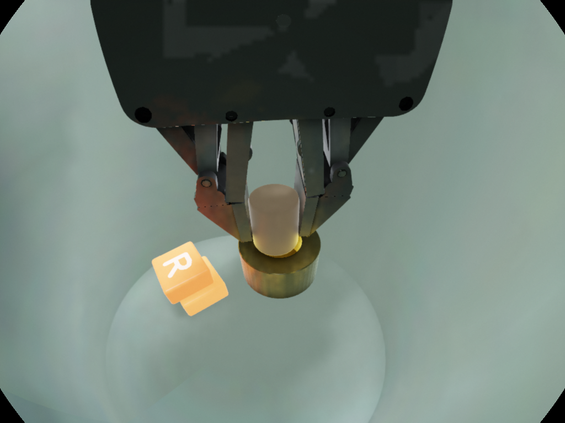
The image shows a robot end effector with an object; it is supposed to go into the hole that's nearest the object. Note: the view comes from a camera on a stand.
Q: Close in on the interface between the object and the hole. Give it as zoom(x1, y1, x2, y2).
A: zoom(210, 180, 320, 290)
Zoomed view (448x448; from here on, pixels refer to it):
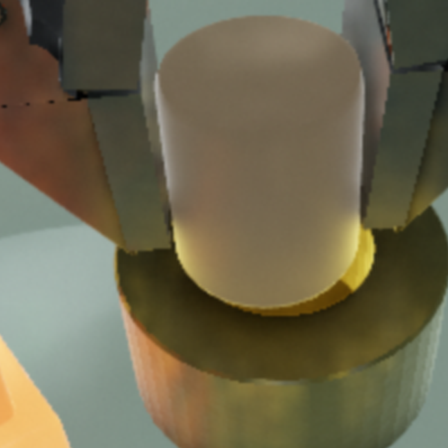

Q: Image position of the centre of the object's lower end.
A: [267, 244]

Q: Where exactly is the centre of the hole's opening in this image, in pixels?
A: [282, 245]

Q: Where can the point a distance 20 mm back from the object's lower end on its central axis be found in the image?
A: [262, 145]

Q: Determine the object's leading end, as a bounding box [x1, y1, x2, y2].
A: [178, 185, 356, 312]

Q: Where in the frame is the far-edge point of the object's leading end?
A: [266, 185]

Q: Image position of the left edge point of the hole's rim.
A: [190, 247]

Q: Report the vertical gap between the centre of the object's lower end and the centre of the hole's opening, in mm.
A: 1.7 mm

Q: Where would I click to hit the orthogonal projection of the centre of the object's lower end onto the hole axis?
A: [282, 238]

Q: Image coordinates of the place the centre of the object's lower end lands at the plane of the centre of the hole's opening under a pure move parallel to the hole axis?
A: [267, 252]

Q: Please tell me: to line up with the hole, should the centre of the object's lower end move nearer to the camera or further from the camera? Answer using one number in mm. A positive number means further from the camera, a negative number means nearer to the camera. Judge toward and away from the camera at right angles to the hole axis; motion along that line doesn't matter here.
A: 1.3

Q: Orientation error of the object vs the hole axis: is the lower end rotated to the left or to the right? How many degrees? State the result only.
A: Right, 0.6°

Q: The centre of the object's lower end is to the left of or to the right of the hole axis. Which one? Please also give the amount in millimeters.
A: Left, 2.3 mm
